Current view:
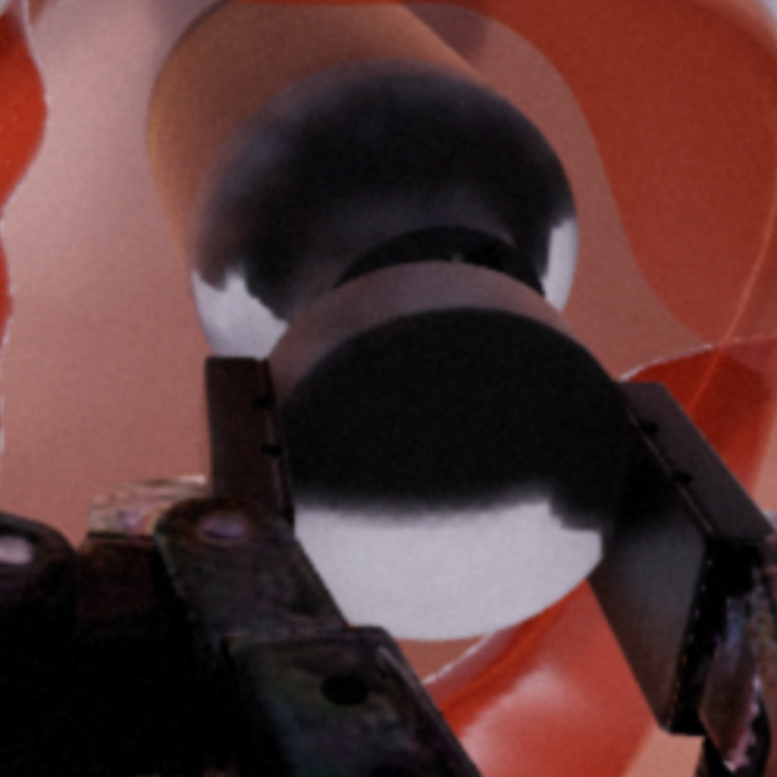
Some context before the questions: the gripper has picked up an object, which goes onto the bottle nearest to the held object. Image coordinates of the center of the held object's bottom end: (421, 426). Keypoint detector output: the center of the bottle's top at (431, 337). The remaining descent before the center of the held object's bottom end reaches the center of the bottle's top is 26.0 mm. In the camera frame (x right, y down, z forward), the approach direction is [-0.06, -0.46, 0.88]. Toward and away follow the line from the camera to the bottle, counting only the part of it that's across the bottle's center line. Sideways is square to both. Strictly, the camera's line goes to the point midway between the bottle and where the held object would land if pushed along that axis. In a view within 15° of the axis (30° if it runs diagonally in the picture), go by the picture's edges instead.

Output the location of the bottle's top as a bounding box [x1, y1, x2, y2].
[313, 225, 549, 440]

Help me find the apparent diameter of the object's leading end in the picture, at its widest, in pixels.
353 px

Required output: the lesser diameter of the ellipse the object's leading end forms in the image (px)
309 px

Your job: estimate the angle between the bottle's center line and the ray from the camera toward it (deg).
31°

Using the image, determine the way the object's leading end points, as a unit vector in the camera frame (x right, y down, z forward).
[0.04, -0.39, 0.92]

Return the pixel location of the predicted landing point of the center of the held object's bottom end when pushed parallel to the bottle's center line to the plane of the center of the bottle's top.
(366, 328)

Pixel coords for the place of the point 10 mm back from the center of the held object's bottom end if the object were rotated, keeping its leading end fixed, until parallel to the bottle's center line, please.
(446, 471)

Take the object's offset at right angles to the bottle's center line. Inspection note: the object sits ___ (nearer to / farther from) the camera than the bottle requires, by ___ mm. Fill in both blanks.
Nearer to, 6.0 mm

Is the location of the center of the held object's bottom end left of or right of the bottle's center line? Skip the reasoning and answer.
left

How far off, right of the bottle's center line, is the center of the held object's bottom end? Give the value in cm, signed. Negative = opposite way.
-0.65

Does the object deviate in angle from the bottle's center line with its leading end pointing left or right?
right

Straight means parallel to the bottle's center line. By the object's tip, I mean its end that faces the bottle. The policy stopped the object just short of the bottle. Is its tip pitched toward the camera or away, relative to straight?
Its tip is pitched away from the camera.

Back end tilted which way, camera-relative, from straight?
Toward the camera.
